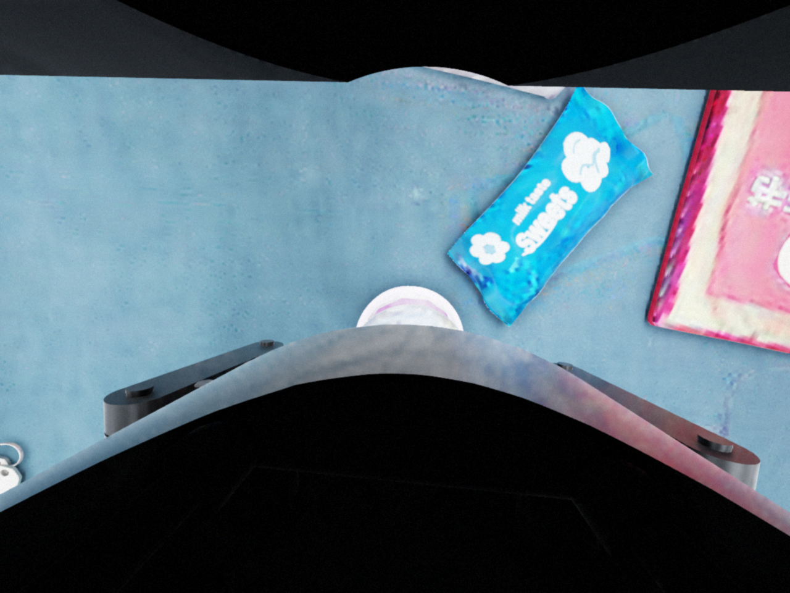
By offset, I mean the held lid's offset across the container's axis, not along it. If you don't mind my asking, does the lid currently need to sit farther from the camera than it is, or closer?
closer
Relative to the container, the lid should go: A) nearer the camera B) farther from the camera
A
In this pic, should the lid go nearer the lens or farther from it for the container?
Nearer
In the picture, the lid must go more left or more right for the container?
More right
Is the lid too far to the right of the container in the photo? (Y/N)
N
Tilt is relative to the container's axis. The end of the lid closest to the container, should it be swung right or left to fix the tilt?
It should be swung left.
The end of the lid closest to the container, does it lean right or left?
It leans right.
